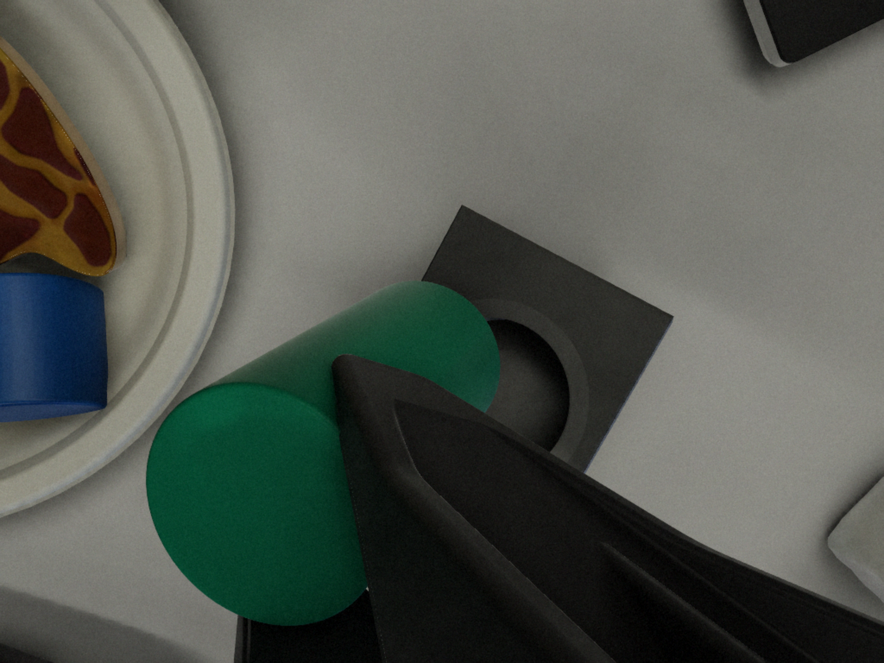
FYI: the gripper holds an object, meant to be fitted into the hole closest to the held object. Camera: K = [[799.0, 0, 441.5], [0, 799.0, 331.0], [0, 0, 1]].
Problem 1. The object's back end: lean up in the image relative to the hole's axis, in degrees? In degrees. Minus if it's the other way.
-16
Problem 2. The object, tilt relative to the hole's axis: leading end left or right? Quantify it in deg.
1° right
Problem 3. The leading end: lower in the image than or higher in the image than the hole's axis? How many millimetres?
7.3 mm higher
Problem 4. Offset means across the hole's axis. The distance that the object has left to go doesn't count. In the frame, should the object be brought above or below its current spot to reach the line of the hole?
Below
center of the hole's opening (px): (488, 397)
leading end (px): (420, 360)
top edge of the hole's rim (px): (488, 317)
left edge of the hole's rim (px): (412, 396)
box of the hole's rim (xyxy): [412, 317, 569, 477]
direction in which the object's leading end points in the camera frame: [0.28, -0.25, 0.93]
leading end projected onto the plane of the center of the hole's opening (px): (444, 359)
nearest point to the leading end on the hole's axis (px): (469, 402)
